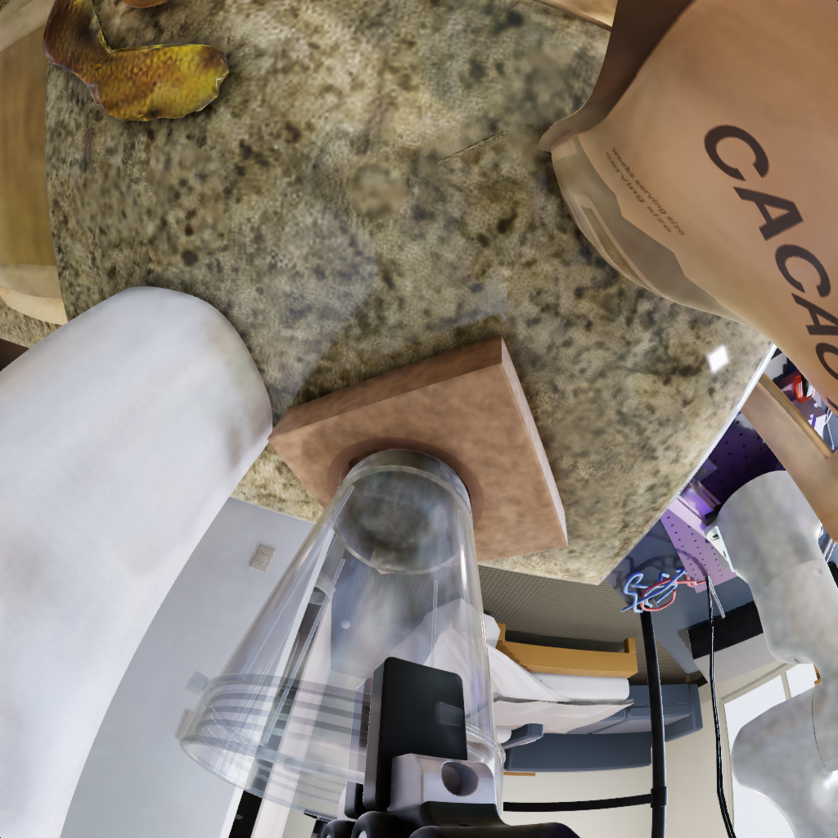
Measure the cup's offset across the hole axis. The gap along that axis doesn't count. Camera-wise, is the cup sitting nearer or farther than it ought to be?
nearer
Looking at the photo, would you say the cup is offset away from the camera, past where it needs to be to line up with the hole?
No
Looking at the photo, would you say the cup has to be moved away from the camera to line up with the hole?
Yes
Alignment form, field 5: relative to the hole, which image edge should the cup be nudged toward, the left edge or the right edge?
Left edge
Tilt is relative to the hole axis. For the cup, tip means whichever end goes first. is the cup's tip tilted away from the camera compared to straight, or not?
yes
